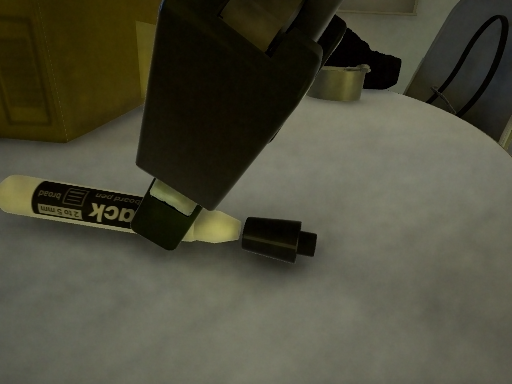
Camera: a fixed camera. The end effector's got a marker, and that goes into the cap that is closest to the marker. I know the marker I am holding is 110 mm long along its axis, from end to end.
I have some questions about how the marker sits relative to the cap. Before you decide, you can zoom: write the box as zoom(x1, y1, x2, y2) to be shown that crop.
zoom(170, 180, 270, 280)
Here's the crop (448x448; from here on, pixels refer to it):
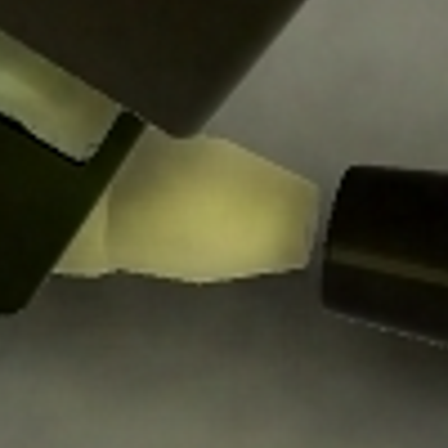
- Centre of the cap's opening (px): [343, 238]
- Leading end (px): [311, 227]
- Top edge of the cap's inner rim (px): [356, 166]
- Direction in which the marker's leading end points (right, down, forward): [0.98, 0.15, -0.09]
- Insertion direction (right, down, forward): [0.97, 0.15, -0.18]
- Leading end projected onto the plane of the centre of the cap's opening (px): [345, 232]
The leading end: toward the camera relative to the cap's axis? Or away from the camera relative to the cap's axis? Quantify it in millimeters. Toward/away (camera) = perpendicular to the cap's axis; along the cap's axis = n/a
Hard to tell from this view: somewhere between 4.0 mm toward and 7.0 mm away. A closer look or another angle would help.
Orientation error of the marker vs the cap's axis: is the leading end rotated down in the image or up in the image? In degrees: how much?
Up, 0.8°
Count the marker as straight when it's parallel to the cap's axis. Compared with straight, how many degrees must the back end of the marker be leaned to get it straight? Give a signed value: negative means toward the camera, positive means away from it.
+5.3°
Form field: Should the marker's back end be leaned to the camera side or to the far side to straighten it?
The back end should be leaned 5.3° to the far side.
